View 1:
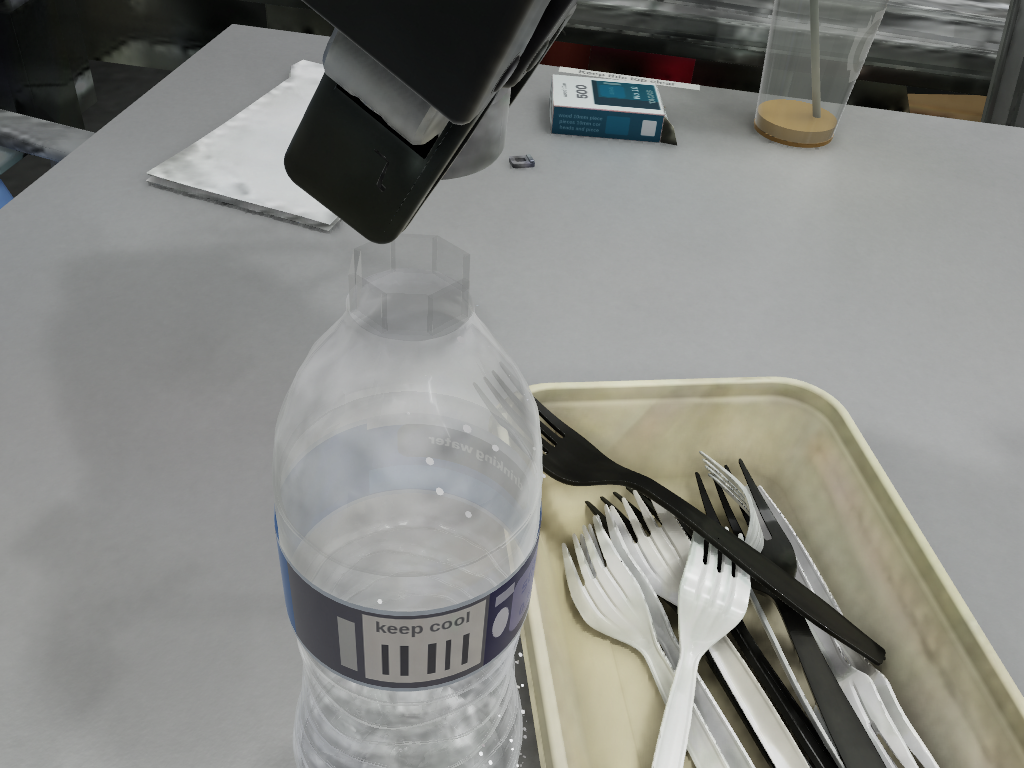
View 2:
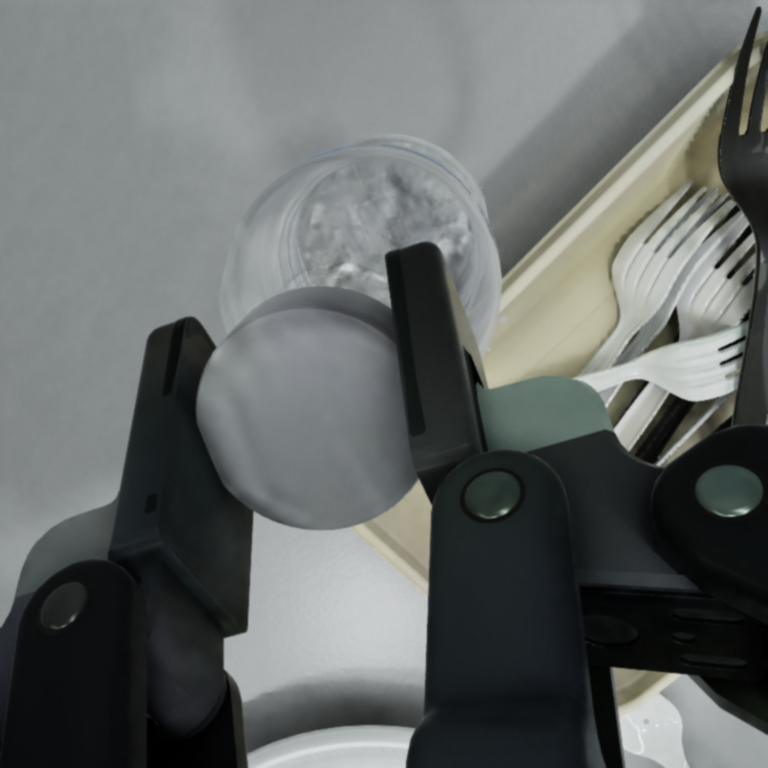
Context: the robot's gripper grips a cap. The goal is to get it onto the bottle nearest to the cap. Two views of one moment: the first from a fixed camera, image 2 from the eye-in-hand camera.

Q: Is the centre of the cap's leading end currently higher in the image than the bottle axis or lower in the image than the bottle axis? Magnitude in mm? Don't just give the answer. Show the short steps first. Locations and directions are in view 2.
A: Leading end at (327, 392), bottle at (334, 347)
Gap along the axis ≈ 24.9 mm
Pushed straight on, it lands at (346, 349)
Its miss has a component of 2.1 px down in the image
Scale that way ≈ 6.01 px/mm
Offset = 2.1 / 6.01 = 0.3 mm
Final answer: lower, 0.3 mm

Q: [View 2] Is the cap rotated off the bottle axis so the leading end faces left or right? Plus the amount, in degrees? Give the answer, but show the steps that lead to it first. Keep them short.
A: Leading end at (327, 392)
10 mm back along its center line: (315, 419)
If it were straight, that would be at (317, 415)
The difference has a component of 1.9 px left
At about 8.08 px/mm, that's 1.9 / 8.08 = 0.2 mm
Its rear end leans asin(0.2 / 10) = 1° that way, so its leading end points right
Final answer: right, 1°

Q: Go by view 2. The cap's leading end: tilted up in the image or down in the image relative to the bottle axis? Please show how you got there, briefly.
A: Leading end at (327, 392)
10 mm back along its center line: (315, 419)
If it were straight, that would be at (317, 415)
The difference has a component of 4.4 px down in the image
At about 7.74 px/mm, that's 4.4 / 7.74 = 0.6 mm
Its rear end leans asin(0.6 / 10) = 3° that way, so its leading end points up in the image
Final answer: up
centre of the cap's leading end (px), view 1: (420, 139)
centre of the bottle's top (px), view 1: (410, 264)
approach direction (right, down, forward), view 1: [-0.07, 0.77, 0.64]
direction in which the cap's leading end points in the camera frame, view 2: [0.08, -0.32, 0.94]
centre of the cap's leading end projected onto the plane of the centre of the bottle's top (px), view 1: (418, 261)
